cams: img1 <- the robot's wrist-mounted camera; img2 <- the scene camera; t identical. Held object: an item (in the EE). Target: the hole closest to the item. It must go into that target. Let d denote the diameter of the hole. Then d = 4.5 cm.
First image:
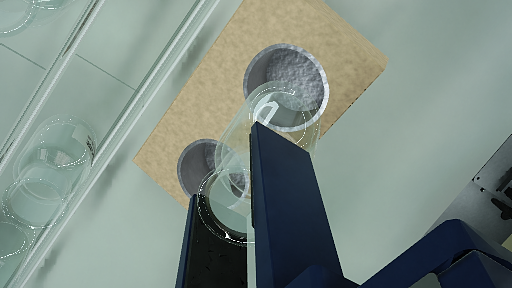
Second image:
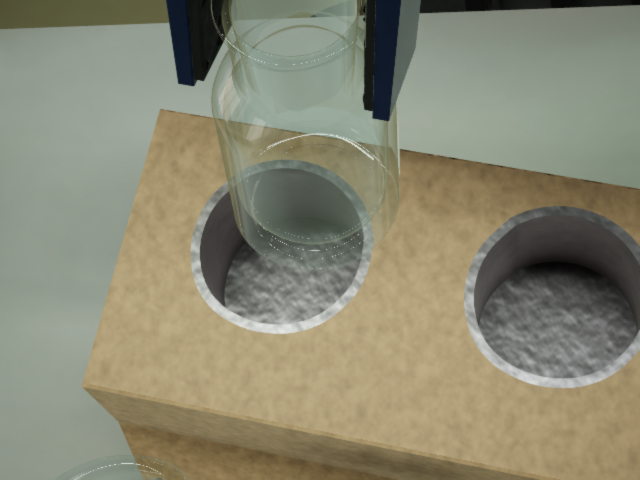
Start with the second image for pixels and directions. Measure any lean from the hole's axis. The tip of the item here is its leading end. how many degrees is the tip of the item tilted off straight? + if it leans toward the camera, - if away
+6°
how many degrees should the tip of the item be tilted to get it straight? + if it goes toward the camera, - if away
-6°
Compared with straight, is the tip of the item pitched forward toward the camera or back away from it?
The tip is pitched forward toward the camera.
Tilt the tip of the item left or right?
Right
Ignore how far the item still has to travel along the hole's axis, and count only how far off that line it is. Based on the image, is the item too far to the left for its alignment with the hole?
No
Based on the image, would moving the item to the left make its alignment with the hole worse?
No
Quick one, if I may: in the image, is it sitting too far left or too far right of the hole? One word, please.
right
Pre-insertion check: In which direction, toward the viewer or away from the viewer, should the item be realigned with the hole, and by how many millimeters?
Toward the viewer, 3.2 mm
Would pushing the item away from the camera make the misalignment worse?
Yes
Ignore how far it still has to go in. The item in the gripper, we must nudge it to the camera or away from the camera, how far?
To the camera, 3.2 mm.
